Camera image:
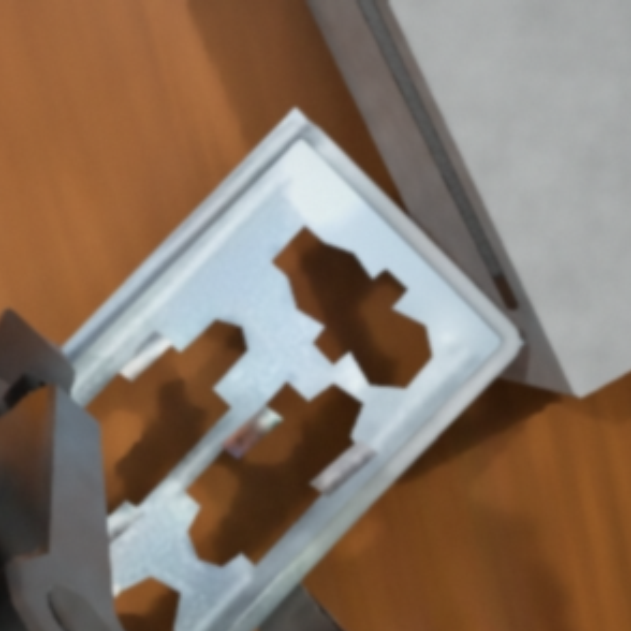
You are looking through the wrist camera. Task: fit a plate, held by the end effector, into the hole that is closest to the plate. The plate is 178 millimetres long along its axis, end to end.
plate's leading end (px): [418, 223]
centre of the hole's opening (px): [424, 121]
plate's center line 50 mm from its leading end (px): [187, 464]
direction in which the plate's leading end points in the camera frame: [0.69, -0.72, 0.09]
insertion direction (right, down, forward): [0.88, -0.47, 0.07]
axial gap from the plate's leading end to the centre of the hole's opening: 9 mm
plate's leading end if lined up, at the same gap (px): [375, 147]
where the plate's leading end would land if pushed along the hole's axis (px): [467, 197]
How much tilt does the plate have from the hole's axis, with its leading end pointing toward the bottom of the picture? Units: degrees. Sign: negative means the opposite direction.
-18
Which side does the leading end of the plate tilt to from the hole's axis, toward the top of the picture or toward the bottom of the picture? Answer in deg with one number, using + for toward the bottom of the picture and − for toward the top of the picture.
-18
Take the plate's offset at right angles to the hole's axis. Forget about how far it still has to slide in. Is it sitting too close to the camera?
Yes
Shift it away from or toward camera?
Away
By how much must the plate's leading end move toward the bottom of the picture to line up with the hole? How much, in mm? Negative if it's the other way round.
-13
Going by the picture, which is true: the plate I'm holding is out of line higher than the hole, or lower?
lower
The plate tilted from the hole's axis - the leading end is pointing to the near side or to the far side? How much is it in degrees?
far side, 3°
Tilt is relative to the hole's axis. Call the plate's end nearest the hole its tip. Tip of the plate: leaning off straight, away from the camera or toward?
Away
